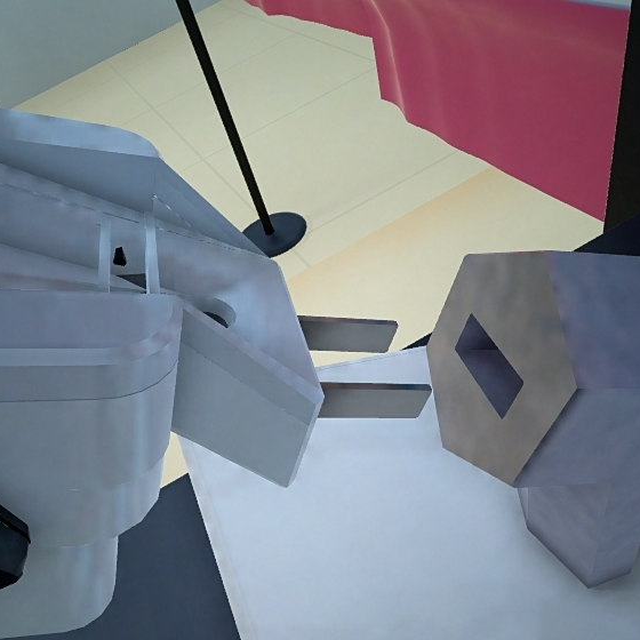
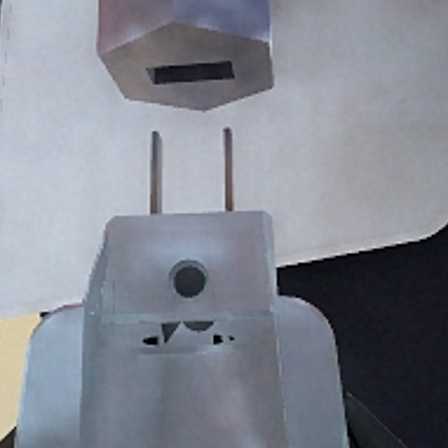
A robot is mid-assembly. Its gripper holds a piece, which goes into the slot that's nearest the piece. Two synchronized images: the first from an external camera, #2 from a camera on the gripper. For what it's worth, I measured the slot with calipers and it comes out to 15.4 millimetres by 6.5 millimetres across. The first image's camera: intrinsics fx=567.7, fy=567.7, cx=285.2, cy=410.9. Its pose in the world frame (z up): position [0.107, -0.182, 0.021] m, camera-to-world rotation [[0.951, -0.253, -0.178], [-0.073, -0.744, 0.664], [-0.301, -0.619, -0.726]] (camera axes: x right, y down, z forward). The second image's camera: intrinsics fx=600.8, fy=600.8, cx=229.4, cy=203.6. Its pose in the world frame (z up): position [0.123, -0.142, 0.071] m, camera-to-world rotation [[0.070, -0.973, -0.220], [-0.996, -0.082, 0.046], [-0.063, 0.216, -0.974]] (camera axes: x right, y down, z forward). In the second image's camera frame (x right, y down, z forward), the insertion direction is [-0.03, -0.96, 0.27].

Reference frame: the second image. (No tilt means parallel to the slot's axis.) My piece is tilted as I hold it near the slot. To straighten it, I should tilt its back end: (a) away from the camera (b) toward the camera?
a
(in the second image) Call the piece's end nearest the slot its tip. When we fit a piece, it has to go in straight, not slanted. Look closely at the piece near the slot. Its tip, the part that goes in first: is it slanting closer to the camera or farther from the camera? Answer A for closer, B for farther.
B
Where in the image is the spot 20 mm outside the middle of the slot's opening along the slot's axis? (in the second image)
(192, 177)
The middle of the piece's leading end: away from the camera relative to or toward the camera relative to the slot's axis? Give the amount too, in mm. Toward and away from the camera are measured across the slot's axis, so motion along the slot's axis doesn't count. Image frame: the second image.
Away, 0.5 mm
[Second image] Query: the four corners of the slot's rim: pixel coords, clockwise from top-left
(145, 67), (231, 61), (234, 78), (153, 84)
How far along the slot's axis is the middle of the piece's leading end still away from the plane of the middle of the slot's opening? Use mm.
11.8 mm
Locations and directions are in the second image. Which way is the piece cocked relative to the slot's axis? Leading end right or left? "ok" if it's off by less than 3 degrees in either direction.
ok
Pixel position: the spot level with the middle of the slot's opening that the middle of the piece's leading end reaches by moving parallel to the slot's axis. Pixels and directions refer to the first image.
(484, 367)
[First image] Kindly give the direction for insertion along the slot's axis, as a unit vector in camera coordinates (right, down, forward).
[0.96, -0.02, 0.27]
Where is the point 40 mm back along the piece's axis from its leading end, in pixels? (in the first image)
(86, 357)
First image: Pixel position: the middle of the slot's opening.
(486, 364)
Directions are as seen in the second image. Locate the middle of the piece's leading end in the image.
(192, 134)
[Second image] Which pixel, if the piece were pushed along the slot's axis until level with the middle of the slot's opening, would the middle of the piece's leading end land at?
(192, 74)
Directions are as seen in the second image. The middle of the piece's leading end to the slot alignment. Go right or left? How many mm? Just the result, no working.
Left, 0.2 mm
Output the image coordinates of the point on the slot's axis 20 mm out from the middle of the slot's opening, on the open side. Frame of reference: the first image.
(349, 363)
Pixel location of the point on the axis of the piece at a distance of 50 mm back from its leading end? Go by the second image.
(194, 436)
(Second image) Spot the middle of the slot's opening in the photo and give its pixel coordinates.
(190, 73)
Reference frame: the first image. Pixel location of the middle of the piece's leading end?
(407, 367)
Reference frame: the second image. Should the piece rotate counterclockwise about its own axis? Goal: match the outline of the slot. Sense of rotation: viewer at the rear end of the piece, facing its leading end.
Yes
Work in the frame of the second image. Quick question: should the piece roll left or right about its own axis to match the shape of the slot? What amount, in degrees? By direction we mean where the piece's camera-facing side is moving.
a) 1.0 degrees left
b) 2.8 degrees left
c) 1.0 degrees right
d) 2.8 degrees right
b
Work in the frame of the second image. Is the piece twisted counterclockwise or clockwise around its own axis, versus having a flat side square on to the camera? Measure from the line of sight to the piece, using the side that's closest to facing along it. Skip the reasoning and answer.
Counterclockwise
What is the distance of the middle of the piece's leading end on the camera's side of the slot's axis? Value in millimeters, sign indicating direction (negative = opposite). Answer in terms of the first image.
-0.3
